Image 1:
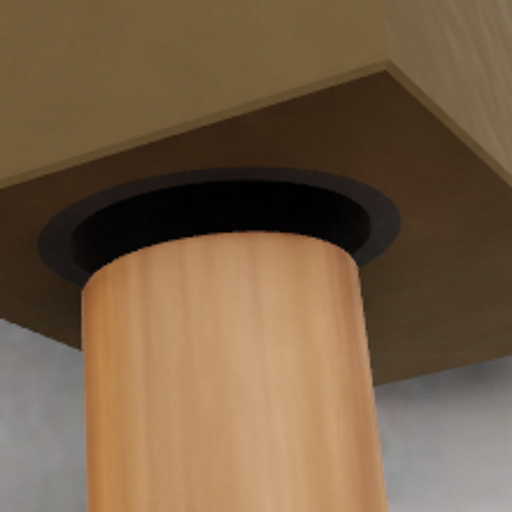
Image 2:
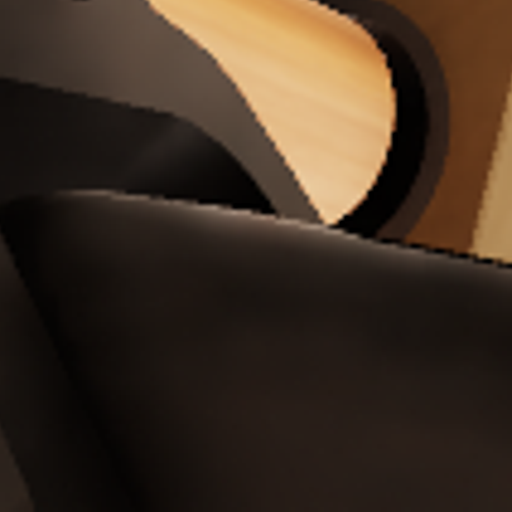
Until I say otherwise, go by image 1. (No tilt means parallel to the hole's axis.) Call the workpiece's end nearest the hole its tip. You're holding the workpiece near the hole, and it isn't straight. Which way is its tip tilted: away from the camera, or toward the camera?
toward

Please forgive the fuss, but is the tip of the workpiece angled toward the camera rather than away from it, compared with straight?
Yes
